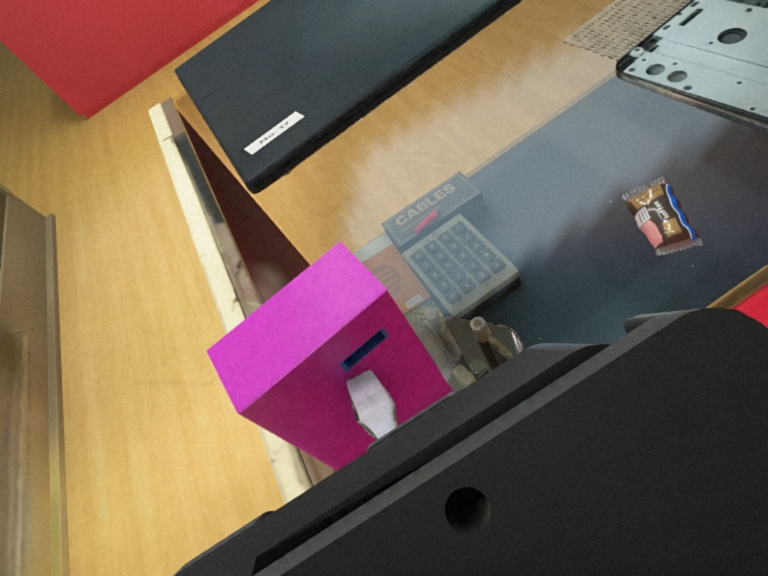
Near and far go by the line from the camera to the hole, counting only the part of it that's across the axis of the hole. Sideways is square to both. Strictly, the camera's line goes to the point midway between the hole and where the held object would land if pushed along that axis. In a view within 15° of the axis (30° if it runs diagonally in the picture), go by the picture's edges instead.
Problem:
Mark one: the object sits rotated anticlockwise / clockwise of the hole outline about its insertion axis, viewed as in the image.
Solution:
clockwise

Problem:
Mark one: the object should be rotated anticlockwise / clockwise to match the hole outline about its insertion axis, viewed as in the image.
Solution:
anticlockwise

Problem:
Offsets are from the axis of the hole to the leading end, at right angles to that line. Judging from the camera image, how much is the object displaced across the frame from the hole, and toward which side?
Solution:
7.3 mm toward the left

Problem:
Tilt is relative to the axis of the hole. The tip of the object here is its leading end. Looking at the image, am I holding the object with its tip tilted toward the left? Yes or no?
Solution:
No

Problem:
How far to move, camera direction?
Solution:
6.7 mm toward the camera.
